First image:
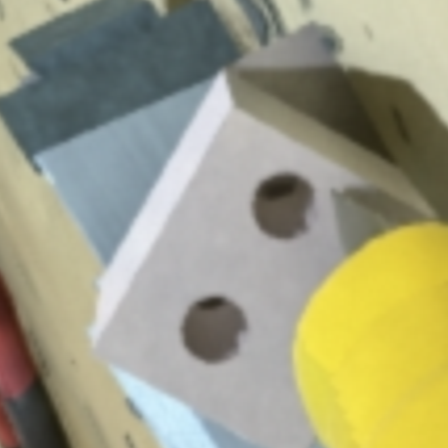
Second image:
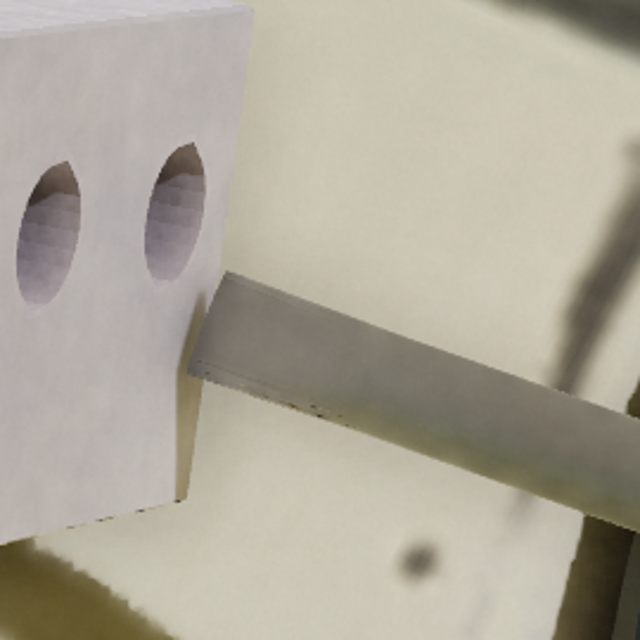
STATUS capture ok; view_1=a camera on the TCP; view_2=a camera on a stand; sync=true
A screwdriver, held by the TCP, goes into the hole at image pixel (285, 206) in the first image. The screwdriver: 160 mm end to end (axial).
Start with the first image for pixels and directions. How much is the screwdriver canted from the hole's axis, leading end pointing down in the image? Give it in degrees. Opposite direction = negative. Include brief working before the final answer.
Leading end at [348, 205]
50 mm back along its center line: [428, 357]
If it were straight, that would be at [397, 294]
The difference has a component of 64.9 px down in the image
At about 10.06 px/mm, that's 64.9 / 10.06 = 6.5 mm
Its tail end leans asin(6.5 / 50) = 7° that way, so its leading end points up in the image
Answer: -7

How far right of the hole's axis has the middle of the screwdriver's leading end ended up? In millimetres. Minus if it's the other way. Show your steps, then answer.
Leading end at [348, 205], hole at [285, 206]
Gap along the axis ≈ 1.2 mm
Pushed straight in, it lands at [347, 203]
Its miss has a component of 61.2 px right
Scale that way ≈ 7.99 px/mm
Offset = 61.2 / 7.99 = 7.7 mm
Answer: 7.7

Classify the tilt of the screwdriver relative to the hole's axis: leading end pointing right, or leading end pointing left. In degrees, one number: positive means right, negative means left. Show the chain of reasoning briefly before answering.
Leading end at [348, 205]
50 mm back along its center line: [428, 357]
If it were straight, that would be at [397, 294]
The difference has a component of 31.7 px right
At about 10.12 px/mm, that's 31.7 / 10.12 = 3.1 mm
Its tail end leans asin(3.1 / 50) = 4° that way, so its leading end points left
Answer: -4
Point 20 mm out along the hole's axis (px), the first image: [297, 237]
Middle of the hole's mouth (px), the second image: [175, 215]
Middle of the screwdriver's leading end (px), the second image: [206, 321]
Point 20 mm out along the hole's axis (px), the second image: [488, 276]
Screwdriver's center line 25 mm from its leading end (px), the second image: [573, 452]
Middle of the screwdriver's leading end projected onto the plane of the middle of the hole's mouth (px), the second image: [188, 318]

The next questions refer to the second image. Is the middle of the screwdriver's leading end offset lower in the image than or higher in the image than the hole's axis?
Lower

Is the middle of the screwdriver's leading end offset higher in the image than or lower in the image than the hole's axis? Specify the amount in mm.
Lower, 5.8 mm
